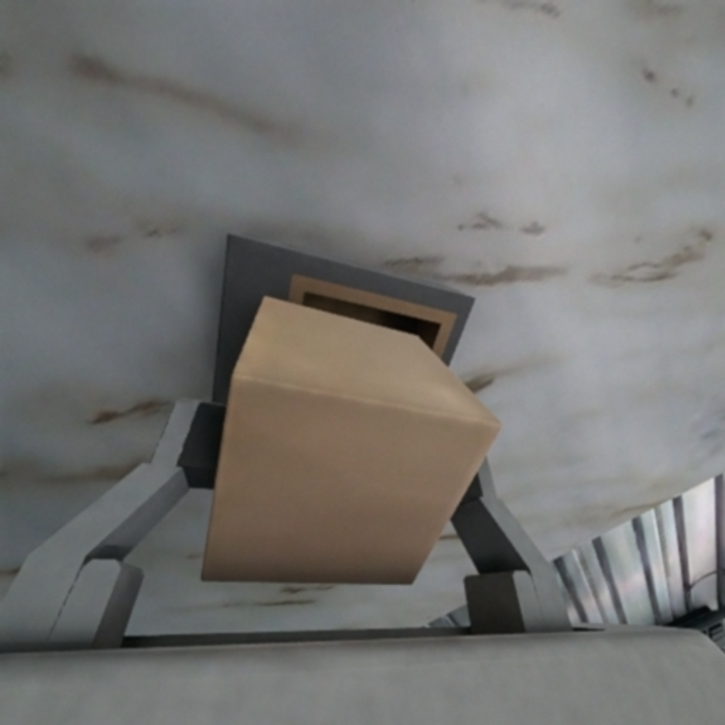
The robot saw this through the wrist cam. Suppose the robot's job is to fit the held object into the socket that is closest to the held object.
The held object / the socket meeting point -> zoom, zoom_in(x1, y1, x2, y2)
zoom_in(190, 170, 610, 590)
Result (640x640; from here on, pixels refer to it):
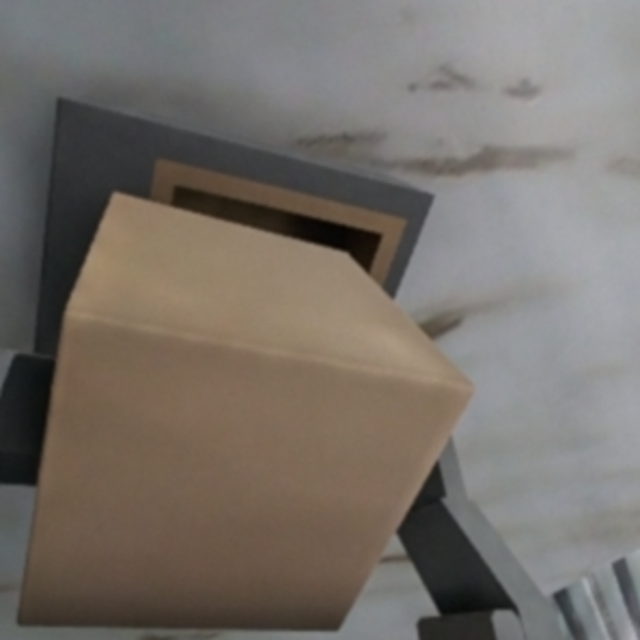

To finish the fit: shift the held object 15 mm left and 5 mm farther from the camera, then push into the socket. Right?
Not yet. That move goes the wrong way. Twist the held object 2° counterclockwise, as seen from its back end. Shift the held object 15 mm right and 5 mm farther from the camera. Then push it straight in.

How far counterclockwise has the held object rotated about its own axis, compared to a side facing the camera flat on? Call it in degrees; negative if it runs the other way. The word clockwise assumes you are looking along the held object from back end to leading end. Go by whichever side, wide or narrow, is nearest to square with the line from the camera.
-20
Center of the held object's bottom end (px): (208, 327)
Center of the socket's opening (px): (257, 307)
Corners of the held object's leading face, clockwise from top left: (113, 191), (348, 251), (278, 428), (75, 399)
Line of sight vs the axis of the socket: 26°
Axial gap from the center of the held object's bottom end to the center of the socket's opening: 16 mm
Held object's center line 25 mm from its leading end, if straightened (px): (213, 379)
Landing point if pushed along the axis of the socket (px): (206, 303)
